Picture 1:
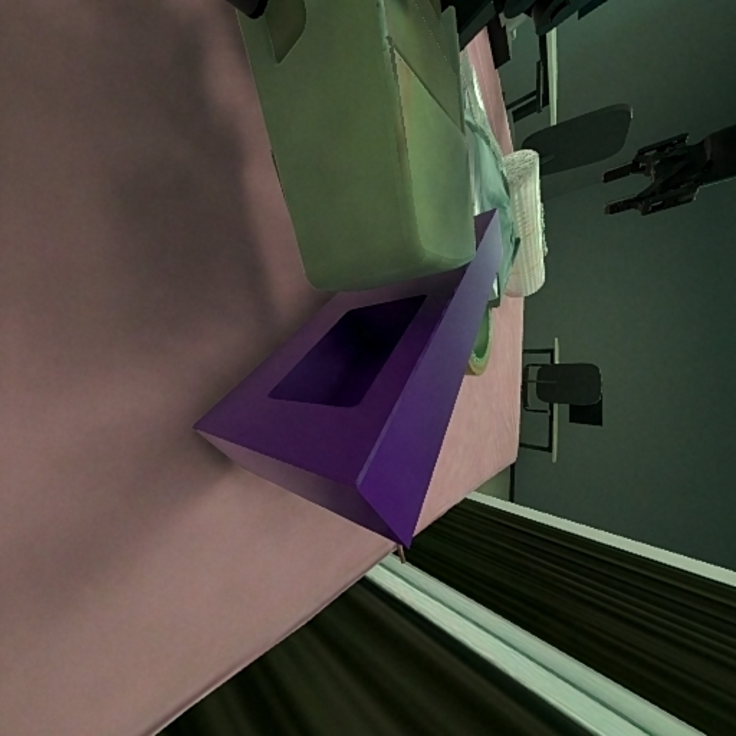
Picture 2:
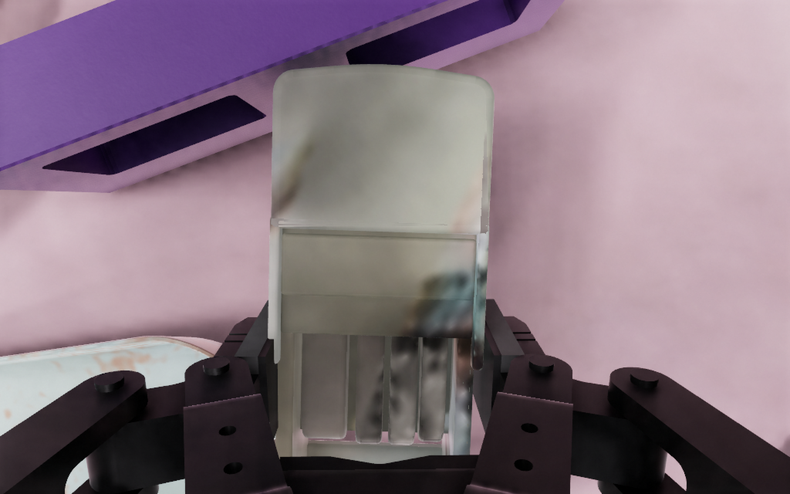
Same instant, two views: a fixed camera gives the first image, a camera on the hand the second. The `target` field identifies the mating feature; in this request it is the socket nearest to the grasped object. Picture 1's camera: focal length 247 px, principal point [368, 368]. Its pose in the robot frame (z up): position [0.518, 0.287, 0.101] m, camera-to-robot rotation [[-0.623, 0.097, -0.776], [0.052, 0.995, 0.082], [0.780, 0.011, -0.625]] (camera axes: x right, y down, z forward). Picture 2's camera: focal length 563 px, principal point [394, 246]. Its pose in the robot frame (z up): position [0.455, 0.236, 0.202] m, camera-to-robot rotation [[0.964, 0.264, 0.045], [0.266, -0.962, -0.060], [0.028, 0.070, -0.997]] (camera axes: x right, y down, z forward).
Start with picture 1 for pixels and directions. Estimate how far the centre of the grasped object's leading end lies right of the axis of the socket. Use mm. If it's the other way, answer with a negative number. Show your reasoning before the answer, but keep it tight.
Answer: Leading end at [402, 281], socket at [351, 342]
Gap along the axis ≈ 8.7 mm
Pushed straight in, it lands at [411, 306]
Its miss has a component of 69.5 px right
Scale that way ≈ 3.1 px/mm
Offset = 69.5 / 3.1 = 22.4 mm
Answer: 22.4
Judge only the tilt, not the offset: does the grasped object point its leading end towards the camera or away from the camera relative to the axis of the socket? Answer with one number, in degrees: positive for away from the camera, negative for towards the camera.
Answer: -18
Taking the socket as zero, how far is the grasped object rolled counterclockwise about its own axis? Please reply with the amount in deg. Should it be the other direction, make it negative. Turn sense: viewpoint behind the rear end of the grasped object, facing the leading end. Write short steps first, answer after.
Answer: Across its leading end, its midline runs from [360, 291] to [456, 268]
Matched to the socket, that would run from [360, 291] to [456, 268]
So it's rolled about 0°
Answer: 0
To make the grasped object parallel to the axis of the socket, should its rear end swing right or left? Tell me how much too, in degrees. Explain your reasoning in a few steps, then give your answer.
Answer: Leading end at [402, 281]
50 mm back along its center line: [370, 82]
If it were straight, that would be at [321, 55]
The difference has a component of 52.8 px right
At about 4.52 px/mm, that's 52.8 / 4.52 = 11.7 mm
Its rear end leans asin(11.7 / 50) = 14° that way, so its leading end points left
Answer: 14° left
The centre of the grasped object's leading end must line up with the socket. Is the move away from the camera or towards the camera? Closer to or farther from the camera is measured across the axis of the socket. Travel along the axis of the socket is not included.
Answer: towards
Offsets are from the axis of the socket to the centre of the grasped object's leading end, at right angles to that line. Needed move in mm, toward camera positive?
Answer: 6.3 mm
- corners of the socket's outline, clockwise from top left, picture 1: [348, 309], [429, 293], [356, 408], [264, 397]
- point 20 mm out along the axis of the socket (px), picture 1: [319, 284]
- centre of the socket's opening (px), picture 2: [440, 35]
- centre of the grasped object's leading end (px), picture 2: [385, 79]
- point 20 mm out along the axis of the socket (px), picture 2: [465, 106]
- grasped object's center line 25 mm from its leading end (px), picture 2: [382, 181]
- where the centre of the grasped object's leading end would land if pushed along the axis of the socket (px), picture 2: [373, 45]
